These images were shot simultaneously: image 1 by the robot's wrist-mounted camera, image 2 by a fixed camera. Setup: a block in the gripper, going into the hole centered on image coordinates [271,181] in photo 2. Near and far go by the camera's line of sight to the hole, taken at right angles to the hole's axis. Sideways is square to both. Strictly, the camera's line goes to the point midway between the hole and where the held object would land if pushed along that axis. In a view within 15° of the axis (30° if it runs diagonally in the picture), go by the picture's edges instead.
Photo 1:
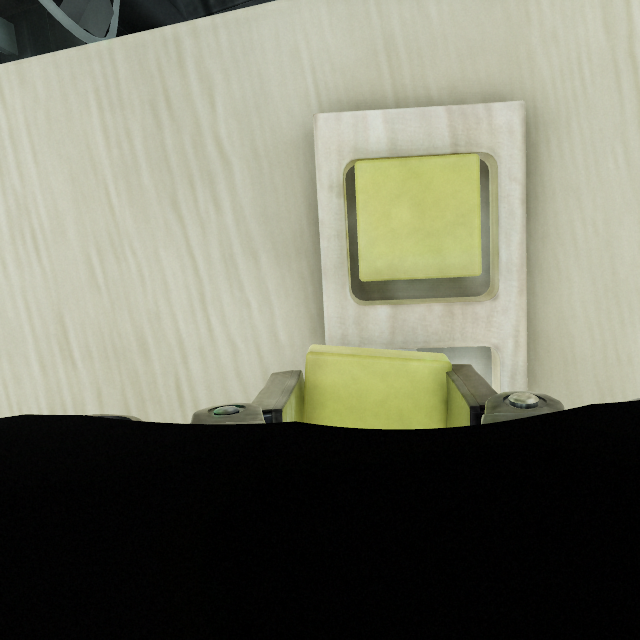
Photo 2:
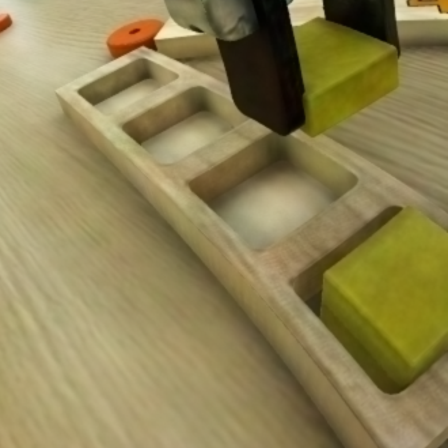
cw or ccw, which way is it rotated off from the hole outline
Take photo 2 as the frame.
cw

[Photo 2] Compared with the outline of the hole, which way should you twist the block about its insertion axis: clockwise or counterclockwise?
Twist it counterclockwise.

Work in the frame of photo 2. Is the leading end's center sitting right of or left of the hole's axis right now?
Right

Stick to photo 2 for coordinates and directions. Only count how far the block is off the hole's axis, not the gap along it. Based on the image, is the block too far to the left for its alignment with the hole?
No

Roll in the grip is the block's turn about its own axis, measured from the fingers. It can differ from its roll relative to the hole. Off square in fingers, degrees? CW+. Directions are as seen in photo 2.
+7°

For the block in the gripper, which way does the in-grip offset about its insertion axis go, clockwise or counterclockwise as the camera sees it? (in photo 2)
clockwise

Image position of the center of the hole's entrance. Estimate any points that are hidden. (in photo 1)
[427, 417]

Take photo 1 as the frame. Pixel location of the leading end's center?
[372, 414]

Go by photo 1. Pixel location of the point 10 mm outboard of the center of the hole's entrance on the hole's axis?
[431, 428]

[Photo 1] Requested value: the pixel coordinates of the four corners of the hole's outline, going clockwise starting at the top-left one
[352, 350], [500, 345], [502, 484], [357, 486]

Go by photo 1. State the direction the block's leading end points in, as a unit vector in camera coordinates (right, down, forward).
[0.06, -0.14, 0.99]

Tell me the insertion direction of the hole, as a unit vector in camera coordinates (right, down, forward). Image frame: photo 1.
[0.08, -0.13, 0.99]

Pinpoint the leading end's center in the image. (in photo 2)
[320, 89]

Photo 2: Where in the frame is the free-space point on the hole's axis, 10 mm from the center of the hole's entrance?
[267, 152]

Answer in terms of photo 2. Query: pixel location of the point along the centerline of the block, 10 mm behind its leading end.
[314, 53]

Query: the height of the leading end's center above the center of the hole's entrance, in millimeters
25.3

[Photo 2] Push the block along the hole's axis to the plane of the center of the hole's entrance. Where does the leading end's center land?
[326, 170]

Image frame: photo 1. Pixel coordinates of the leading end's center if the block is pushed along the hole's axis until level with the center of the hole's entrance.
[372, 388]
